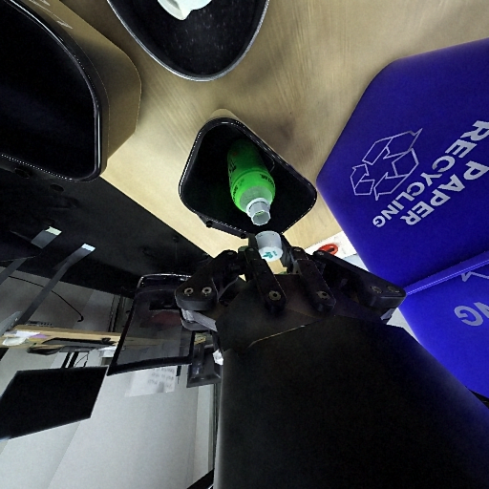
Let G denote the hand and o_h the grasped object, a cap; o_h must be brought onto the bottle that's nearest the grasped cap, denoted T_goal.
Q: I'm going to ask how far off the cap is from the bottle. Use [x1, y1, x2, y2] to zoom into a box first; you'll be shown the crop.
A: [220, 180, 320, 280]
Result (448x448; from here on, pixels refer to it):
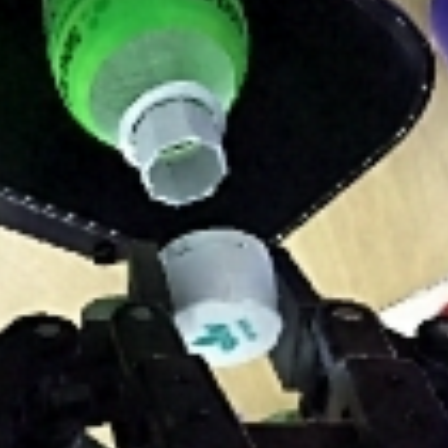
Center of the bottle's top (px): [184, 172]
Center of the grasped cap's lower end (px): [210, 267]
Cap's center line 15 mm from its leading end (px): [217, 316]
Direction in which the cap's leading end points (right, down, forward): [-0.02, -0.80, 0.60]
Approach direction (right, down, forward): [-0.12, -0.76, 0.64]
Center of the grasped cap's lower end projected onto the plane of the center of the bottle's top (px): [186, 186]

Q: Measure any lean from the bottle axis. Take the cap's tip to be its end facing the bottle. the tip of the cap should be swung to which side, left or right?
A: left

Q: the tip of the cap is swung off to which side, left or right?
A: right

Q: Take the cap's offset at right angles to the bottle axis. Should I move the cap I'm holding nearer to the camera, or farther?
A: I should move it nearer.

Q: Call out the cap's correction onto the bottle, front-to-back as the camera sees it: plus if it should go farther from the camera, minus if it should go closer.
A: -5.2 mm
